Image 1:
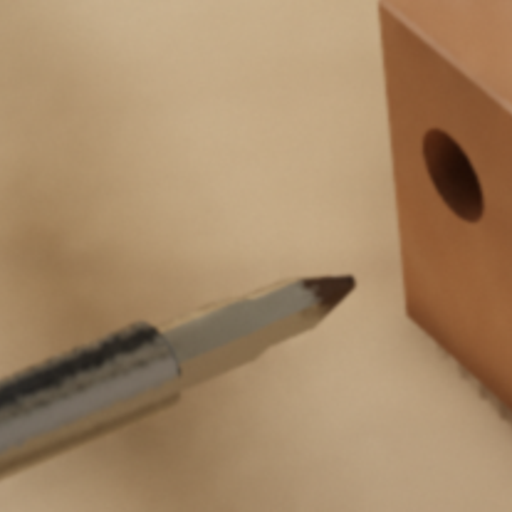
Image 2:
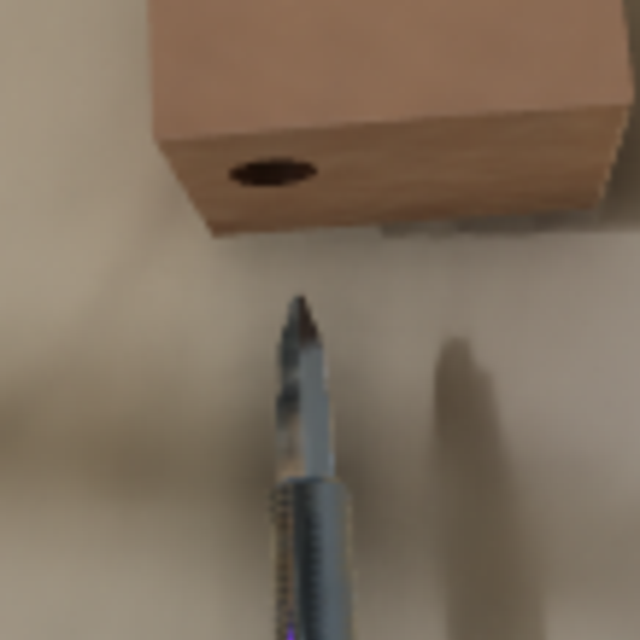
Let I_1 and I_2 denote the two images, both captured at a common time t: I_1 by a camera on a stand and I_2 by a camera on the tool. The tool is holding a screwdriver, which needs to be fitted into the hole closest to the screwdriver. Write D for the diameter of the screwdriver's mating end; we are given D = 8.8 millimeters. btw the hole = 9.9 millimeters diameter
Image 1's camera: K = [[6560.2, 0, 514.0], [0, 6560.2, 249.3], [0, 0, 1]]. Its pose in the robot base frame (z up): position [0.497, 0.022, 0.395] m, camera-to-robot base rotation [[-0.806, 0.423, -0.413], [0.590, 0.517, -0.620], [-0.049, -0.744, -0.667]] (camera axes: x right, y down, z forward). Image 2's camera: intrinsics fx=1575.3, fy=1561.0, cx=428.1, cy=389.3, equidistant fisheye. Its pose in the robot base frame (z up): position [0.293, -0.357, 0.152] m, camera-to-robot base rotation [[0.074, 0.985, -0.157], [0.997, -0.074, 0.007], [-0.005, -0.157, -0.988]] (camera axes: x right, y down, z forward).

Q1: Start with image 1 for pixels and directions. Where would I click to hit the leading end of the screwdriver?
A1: (351, 281)
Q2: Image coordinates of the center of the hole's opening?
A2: (453, 175)
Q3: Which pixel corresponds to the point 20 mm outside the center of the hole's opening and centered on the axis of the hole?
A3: (280, 264)
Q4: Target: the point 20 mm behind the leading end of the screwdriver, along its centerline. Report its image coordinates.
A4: (174, 356)
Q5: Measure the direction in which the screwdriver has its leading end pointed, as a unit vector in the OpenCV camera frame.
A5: [0.81, -0.35, 0.47]
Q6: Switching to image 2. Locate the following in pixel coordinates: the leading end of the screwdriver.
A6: (299, 296)
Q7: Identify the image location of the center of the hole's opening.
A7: (272, 173)
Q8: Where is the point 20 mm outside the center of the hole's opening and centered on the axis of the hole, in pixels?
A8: (282, 347)
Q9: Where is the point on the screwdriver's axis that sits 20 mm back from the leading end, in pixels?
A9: (307, 470)
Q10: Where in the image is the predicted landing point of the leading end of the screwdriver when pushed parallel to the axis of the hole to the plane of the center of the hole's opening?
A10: (292, 183)
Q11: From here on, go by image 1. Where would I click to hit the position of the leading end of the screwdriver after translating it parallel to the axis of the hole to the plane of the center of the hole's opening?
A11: (466, 221)
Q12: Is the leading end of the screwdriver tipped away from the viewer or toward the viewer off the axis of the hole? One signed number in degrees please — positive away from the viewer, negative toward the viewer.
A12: 3.6
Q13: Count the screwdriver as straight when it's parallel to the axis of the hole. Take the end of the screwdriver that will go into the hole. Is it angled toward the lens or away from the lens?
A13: Away from the lens
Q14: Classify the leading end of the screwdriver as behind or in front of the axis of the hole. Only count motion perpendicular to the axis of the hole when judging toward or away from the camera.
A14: Behind
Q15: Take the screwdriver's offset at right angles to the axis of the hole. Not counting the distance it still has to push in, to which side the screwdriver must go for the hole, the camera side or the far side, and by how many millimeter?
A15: To the camera side, 2 mm.
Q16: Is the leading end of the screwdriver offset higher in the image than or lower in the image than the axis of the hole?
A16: Lower
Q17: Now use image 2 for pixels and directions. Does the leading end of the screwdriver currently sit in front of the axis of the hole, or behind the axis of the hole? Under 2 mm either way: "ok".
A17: Behind
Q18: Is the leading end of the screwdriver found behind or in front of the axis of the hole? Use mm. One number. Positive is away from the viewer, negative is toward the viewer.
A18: 4
